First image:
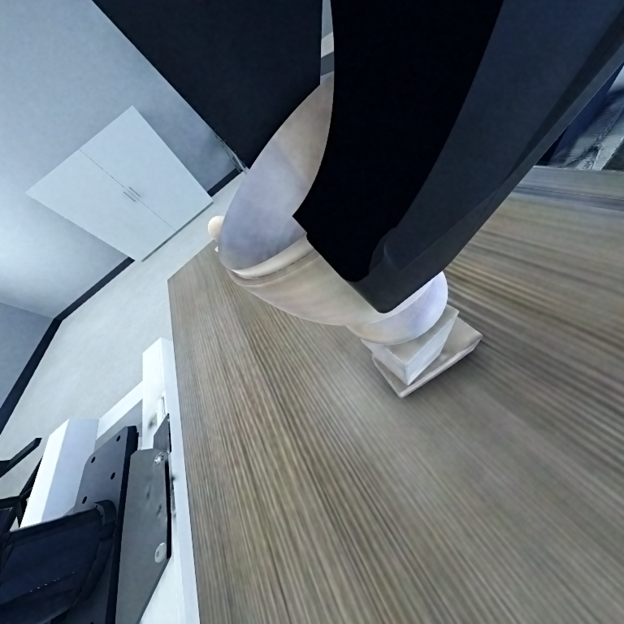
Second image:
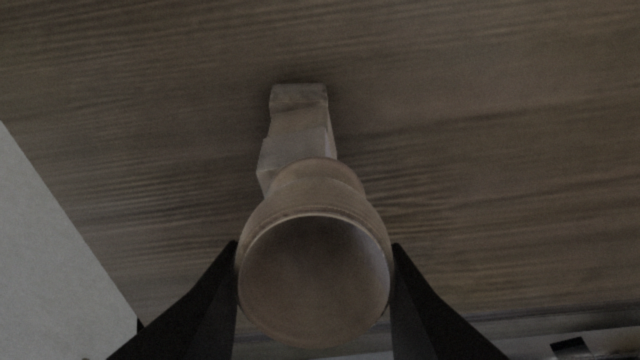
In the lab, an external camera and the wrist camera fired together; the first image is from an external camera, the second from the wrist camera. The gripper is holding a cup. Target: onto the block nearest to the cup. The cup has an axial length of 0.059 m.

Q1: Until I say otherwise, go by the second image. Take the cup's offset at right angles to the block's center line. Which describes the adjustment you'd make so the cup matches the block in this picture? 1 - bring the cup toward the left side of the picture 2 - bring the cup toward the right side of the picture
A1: 1
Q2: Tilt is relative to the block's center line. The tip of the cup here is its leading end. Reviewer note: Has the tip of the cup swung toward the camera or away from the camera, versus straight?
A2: The tip has swung 14° away from the camera.
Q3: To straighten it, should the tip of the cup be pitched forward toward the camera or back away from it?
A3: The tip should be pitched forward toward the camera.
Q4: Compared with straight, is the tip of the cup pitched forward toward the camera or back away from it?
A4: The tip is pitched back away from the camera.
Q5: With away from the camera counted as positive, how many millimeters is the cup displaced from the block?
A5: -1.0 mm
